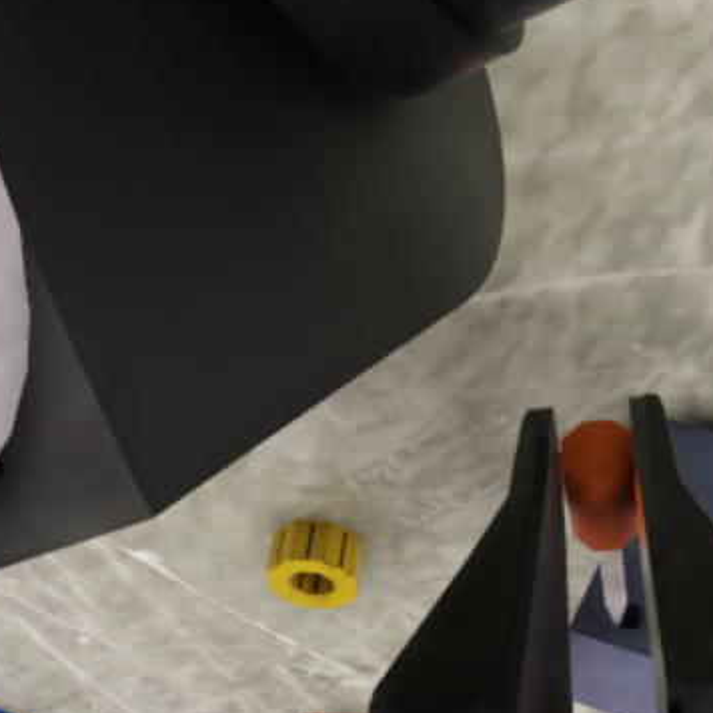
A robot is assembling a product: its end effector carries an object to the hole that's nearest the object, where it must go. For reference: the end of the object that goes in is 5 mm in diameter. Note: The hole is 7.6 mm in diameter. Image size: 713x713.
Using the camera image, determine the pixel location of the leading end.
x=617, y=620
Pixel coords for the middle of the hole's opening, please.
x=629, y=616
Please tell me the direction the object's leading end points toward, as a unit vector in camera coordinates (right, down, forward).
[0.16, 0.65, 0.74]
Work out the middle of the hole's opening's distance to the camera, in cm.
25.7 cm
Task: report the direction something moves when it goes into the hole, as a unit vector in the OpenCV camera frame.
[0.08, 0.72, 0.69]
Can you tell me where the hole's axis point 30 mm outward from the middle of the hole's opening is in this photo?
x=634, y=549
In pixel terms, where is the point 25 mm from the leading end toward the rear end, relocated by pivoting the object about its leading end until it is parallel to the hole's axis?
x=620, y=565
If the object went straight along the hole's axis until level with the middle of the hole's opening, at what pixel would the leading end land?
x=617, y=627
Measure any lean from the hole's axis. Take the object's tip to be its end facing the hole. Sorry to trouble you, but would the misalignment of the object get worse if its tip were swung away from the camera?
Yes
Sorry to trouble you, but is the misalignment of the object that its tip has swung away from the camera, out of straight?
Yes
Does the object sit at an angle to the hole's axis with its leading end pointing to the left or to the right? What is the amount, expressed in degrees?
3.9° right
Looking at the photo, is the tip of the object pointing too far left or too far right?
It's pointing too far right.
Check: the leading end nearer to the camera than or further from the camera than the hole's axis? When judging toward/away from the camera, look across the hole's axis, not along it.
nearer
